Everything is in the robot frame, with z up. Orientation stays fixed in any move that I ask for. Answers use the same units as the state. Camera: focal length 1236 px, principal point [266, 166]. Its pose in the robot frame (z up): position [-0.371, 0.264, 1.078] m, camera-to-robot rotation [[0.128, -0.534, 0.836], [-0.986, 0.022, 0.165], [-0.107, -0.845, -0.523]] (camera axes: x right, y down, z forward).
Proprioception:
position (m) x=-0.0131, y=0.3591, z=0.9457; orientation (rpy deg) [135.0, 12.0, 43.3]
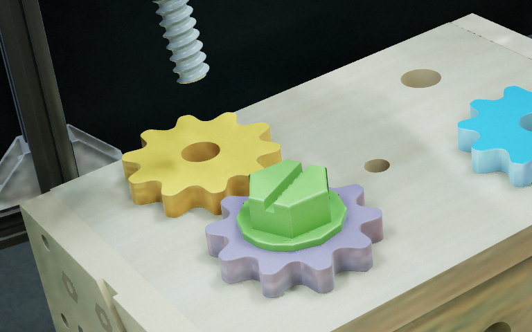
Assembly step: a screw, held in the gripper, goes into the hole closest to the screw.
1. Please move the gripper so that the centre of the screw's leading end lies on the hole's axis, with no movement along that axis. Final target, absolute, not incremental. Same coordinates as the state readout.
x=-0.0105, y=0.3612, z=0.9457
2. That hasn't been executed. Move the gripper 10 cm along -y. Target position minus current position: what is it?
x=0.0000, y=-0.1000, z=0.0000
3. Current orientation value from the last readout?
[135.0, 12.0, 43.3]
